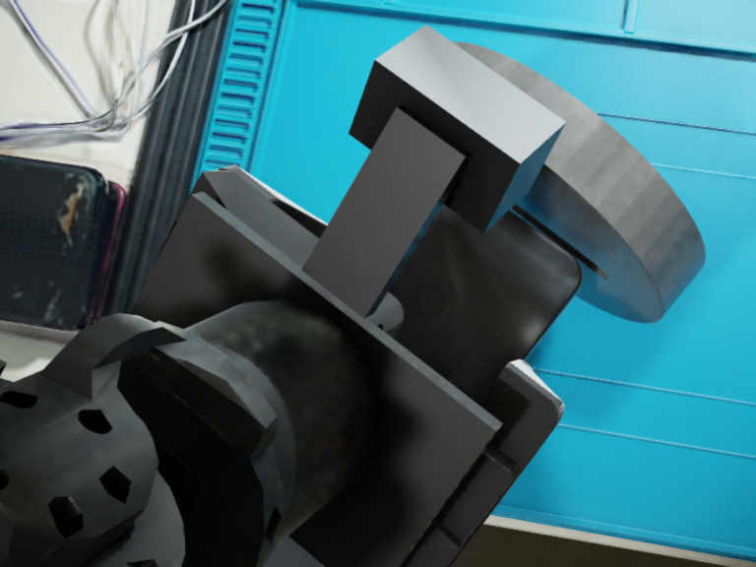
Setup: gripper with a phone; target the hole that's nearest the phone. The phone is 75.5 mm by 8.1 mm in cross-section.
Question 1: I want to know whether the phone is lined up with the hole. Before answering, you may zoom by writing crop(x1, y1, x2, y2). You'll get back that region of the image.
crop(300, 30, 670, 400)
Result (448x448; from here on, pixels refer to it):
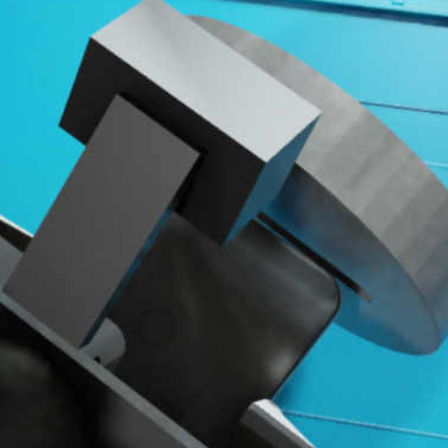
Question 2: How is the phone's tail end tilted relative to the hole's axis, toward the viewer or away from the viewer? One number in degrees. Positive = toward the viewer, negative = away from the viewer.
-1
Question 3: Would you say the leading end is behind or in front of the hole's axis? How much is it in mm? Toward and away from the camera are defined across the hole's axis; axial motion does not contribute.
in front, 11.1 mm
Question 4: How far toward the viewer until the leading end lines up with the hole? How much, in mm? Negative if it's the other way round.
-11.1
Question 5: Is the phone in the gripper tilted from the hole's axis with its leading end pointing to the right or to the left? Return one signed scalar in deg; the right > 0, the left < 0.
-2
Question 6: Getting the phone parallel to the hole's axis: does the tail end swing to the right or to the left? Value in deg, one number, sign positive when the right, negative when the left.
-2
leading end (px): (247, 215)
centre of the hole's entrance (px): (267, 221)
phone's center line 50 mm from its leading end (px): (140, 351)
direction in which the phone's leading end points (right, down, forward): [0.62, -0.78, 0.11]
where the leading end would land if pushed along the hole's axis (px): (259, 201)
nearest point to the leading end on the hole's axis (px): (256, 234)
